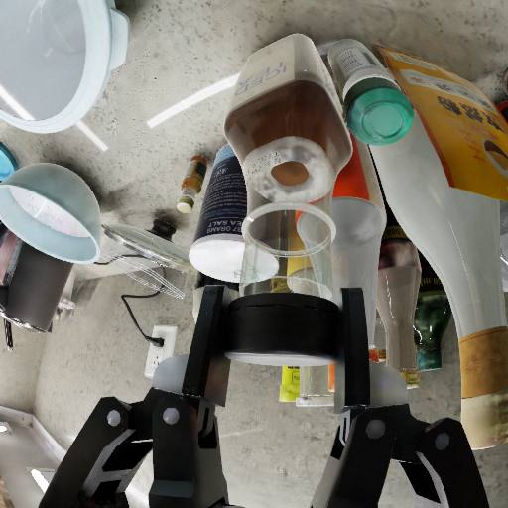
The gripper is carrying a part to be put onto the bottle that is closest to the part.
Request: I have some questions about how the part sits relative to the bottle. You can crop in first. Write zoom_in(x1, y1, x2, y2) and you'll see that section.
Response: zoom_in(180, 210, 370, 400)
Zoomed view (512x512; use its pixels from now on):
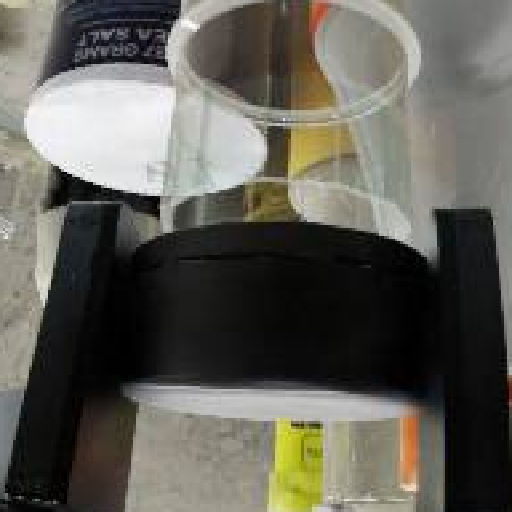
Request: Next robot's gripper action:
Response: It's lined up and straight, so slide it straight on.
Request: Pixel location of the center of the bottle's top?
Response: (284, 230)
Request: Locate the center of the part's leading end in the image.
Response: (280, 271)
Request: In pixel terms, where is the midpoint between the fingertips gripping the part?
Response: (280, 238)
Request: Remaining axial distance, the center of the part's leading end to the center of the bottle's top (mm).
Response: 5.8 mm
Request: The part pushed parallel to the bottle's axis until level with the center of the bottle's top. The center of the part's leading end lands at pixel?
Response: (283, 230)
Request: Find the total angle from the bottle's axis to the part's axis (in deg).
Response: 1 degree
